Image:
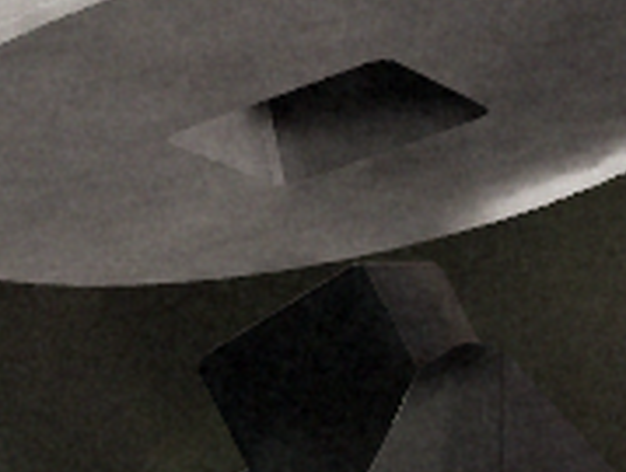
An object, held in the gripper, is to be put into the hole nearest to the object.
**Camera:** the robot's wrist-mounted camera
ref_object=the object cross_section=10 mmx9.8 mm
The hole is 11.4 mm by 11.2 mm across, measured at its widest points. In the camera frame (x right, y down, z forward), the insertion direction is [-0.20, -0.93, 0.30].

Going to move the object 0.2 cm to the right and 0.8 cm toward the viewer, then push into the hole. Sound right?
No. Tilt the object's rear end 16 degrees to the left and 5 degrees toward the viewer, pivoting on its leading end. Then make that move, and slide it straight in.
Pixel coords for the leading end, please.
(316, 306)
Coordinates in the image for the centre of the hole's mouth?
(331, 125)
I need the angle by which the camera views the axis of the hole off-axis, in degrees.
71 degrees
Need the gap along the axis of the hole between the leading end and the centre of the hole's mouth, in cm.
0.6 cm
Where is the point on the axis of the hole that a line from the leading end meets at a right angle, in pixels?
(356, 245)
